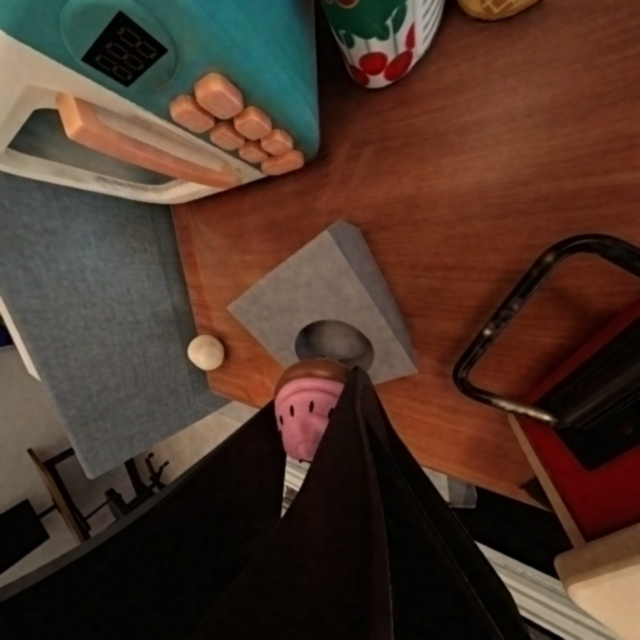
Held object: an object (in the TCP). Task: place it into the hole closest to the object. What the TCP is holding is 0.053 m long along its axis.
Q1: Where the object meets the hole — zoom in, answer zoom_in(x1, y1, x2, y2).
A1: zoom_in(220, 270, 490, 540)
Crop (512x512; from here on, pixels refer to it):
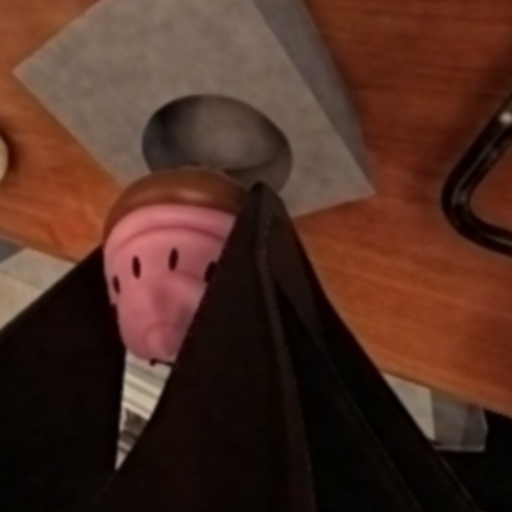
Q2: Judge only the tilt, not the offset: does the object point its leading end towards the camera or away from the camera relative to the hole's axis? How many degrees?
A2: Away, 10°
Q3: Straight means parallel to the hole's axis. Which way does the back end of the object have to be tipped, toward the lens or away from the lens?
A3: Away from the lens
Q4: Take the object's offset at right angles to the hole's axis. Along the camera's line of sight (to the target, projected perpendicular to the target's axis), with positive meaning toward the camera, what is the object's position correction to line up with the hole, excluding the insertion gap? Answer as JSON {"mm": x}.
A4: {"mm": 5.8}
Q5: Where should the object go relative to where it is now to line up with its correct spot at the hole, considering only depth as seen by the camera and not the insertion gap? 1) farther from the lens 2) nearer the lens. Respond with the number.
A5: 2
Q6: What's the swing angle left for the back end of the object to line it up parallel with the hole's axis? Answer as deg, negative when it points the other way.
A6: 0
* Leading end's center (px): [204, 197]
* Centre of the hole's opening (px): [214, 158]
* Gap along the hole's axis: 13.5 mm
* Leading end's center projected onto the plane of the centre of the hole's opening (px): [211, 169]
